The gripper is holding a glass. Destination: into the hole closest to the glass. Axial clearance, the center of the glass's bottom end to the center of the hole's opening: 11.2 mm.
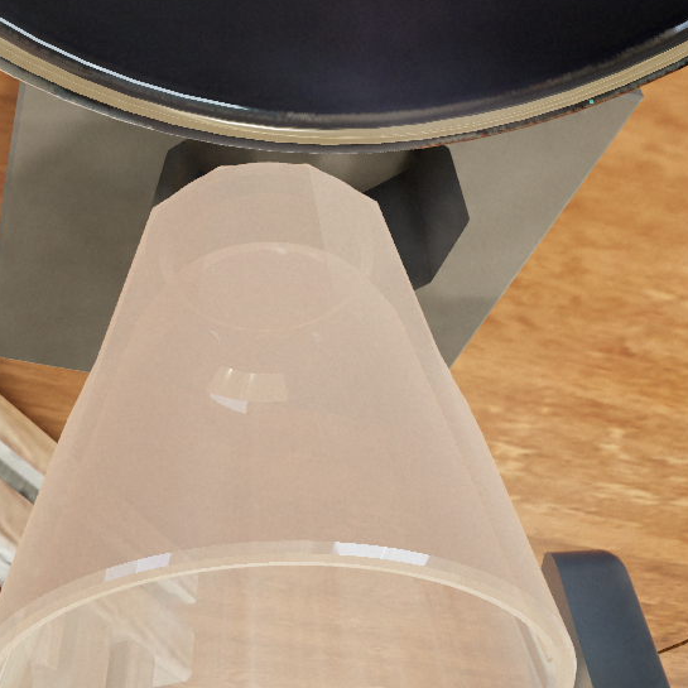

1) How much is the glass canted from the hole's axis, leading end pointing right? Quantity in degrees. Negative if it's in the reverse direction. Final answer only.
-2

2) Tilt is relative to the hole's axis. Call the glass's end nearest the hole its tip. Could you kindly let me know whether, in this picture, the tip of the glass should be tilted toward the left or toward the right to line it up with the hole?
The tip should be tilted toward the right.

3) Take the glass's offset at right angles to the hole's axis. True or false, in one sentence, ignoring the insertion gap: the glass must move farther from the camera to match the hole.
True, it must move farther from the camera.

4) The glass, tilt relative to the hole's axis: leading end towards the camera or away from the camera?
away

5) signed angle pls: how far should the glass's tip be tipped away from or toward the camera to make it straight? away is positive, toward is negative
-4°
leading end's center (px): [267, 258]
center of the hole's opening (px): [308, 221]
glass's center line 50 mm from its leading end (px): [274, 609]
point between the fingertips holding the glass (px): [274, 584]
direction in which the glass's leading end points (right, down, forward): [-0.04, -0.64, 0.77]
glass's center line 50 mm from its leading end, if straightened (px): [261, 626]
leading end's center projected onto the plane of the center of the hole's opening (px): [267, 201]
